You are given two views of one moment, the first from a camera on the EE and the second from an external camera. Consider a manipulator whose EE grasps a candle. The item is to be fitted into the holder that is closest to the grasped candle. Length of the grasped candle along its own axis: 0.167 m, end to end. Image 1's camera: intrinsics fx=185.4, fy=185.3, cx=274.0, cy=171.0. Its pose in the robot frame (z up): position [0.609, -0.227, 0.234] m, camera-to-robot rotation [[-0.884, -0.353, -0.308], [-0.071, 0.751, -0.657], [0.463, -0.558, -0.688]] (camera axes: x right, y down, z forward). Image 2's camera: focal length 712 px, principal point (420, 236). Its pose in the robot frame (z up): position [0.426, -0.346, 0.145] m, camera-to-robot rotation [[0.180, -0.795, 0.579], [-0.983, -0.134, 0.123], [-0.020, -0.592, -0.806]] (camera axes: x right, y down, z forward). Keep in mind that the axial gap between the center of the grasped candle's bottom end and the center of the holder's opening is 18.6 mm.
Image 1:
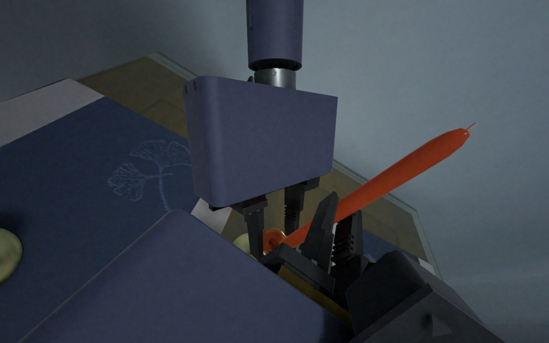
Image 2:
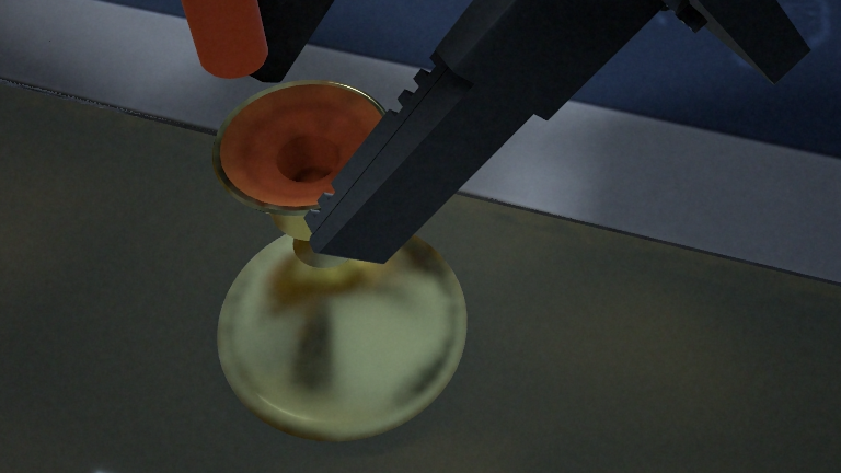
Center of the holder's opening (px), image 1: (275, 242)
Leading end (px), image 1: (283, 246)
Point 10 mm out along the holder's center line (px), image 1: (279, 239)
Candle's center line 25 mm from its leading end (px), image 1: (295, 238)
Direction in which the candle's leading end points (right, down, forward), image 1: [-0.42, 0.57, 0.70]
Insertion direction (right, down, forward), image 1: [-0.46, 0.56, 0.69]
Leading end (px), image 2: (235, 59)
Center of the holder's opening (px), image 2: (304, 140)
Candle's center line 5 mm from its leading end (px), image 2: (228, 34)
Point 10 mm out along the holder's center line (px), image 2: (295, 101)
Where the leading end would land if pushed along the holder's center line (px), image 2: (257, 136)
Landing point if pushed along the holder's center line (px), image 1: (274, 251)
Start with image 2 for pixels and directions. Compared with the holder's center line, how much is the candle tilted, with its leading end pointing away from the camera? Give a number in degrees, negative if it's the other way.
-2.5
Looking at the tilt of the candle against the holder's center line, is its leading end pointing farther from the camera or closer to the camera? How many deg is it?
2.5 deg closer
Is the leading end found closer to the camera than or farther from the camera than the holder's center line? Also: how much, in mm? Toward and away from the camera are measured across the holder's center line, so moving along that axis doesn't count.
3.9 mm farther
